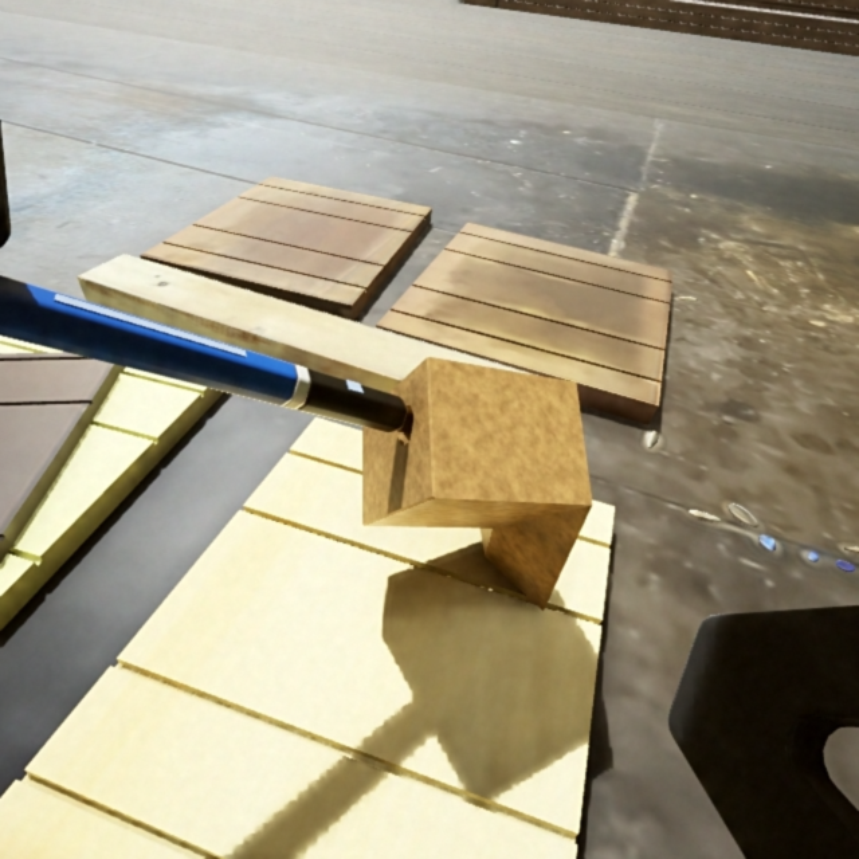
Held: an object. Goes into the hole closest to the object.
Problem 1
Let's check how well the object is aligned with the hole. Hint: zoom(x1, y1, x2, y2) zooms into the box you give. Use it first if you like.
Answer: zoom(280, 350, 450, 520)
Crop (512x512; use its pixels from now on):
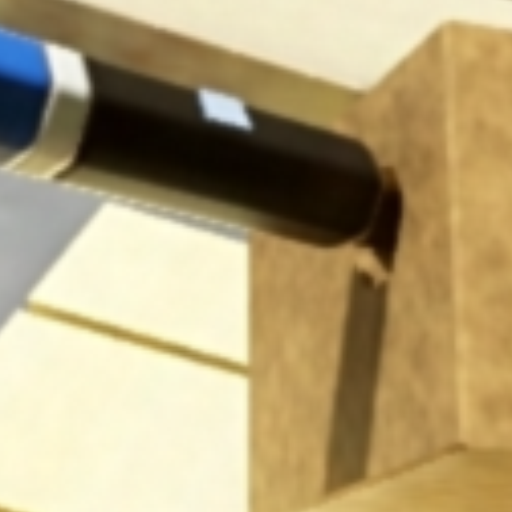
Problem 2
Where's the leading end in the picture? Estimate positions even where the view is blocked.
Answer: [364, 200]
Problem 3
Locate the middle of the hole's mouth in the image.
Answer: [377, 227]
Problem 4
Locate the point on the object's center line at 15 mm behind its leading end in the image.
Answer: [176, 148]
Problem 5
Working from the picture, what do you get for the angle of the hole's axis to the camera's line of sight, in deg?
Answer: 67.2
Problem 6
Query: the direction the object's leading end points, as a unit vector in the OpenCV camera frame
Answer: [0.78, 0.21, 0.59]
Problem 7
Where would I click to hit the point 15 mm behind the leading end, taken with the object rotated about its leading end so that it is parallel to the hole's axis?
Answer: [155, 175]
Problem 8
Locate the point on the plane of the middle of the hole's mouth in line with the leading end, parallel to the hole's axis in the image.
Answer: [377, 201]
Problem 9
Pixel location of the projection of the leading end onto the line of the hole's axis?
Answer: [363, 225]
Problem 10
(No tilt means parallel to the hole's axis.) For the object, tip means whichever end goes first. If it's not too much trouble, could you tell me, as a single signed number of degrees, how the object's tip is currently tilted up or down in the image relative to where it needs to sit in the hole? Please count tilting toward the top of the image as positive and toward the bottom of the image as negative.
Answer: -7.3°
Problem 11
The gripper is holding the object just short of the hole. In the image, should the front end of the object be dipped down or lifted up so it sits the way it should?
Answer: up
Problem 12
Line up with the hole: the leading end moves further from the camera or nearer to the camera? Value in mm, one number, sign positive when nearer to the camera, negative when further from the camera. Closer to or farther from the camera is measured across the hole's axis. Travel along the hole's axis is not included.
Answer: 0
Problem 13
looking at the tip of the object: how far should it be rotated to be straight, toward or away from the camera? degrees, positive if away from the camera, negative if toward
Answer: -11.1°
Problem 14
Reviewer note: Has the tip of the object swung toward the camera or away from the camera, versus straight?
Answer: The tip has swung 11.1° away from the camera.
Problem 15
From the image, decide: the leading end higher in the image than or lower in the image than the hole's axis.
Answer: Higher
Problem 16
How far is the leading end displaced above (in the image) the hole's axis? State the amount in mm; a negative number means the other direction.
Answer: +2
